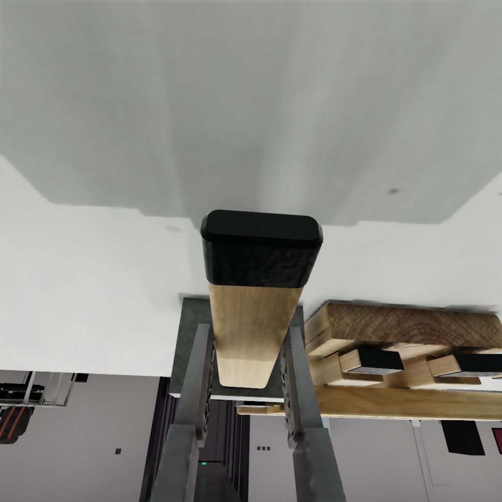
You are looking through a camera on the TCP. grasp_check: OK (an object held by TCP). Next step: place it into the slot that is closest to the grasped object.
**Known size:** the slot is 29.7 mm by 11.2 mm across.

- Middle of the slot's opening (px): (243, 378)
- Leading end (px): (243, 379)
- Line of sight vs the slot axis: 8 degrees
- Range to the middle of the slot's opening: 20.4 cm

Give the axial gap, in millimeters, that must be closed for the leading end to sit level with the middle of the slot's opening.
Can't tell exactly when looking along the axis: probably 0 to 18 mm. A look from the side would settle it.
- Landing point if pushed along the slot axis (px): (241, 381)
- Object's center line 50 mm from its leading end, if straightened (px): (253, 366)

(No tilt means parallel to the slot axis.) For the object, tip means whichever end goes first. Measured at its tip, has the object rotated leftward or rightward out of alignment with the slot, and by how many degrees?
Rightward, 3°

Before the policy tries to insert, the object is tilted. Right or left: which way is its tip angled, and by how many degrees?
Right, 3 degrees

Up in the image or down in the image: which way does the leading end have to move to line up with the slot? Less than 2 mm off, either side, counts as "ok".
ok

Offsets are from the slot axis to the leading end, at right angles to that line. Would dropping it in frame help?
No

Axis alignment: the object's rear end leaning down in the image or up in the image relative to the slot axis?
Up

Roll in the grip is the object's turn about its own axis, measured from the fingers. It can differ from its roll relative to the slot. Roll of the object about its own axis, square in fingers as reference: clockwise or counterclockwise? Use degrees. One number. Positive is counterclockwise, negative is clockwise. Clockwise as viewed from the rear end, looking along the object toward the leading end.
-2
